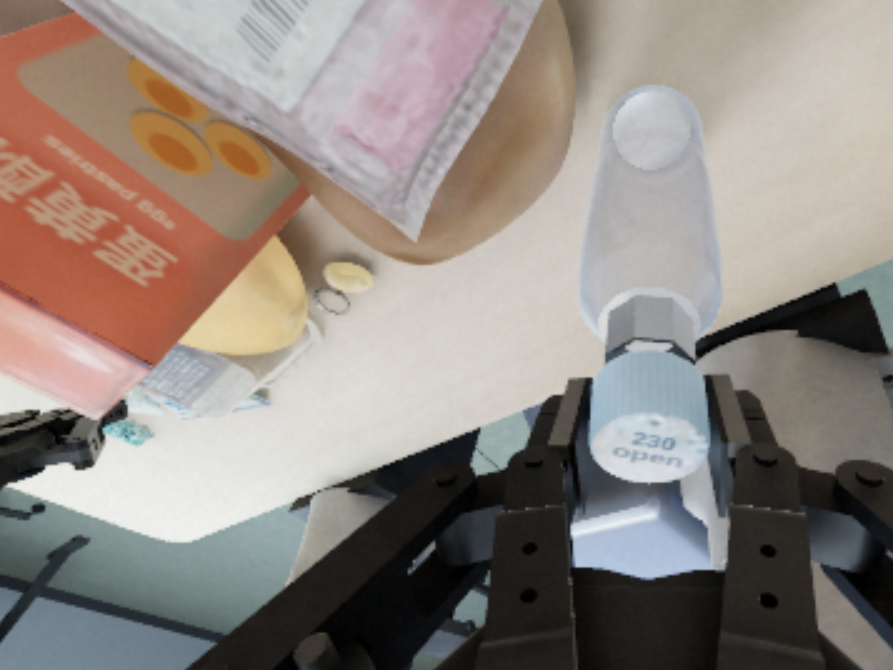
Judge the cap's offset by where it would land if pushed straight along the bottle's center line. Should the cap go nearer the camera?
Yes

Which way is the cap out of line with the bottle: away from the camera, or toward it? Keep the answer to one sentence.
It is out of line away from the camera.

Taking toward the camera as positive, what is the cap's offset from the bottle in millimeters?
-5 mm

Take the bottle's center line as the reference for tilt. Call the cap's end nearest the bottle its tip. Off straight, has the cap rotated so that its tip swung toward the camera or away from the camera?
Away from the camera

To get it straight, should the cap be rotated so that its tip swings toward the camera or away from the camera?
Toward the camera

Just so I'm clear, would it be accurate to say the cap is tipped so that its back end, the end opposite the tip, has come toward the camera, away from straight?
Yes
